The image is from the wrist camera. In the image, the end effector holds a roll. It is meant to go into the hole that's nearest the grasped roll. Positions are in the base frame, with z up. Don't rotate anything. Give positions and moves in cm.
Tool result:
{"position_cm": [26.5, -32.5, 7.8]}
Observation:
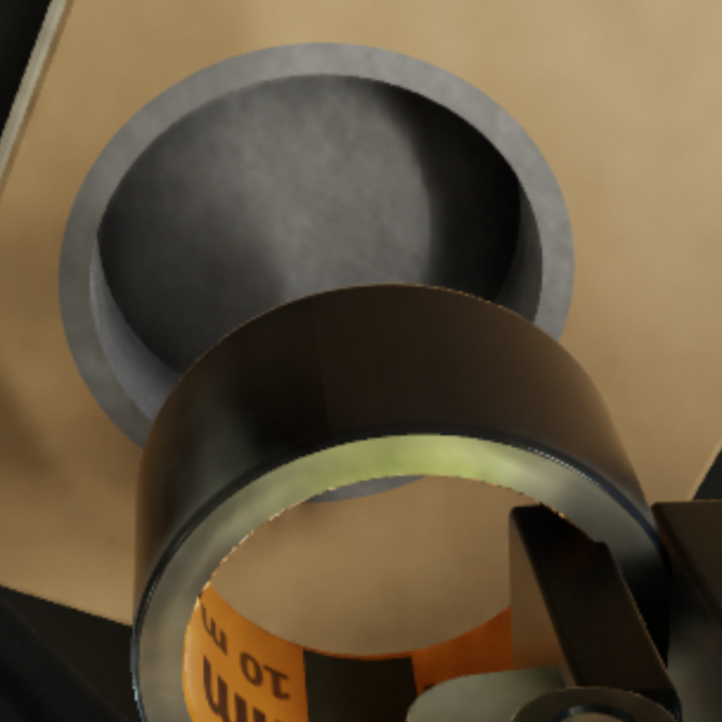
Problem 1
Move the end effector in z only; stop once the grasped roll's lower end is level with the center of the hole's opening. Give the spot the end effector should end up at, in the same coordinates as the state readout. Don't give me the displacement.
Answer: [26.5, -32.5, 5.1]
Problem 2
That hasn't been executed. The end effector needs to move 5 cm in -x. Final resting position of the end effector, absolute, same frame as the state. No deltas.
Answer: [21.5, -32.5, 7.8]
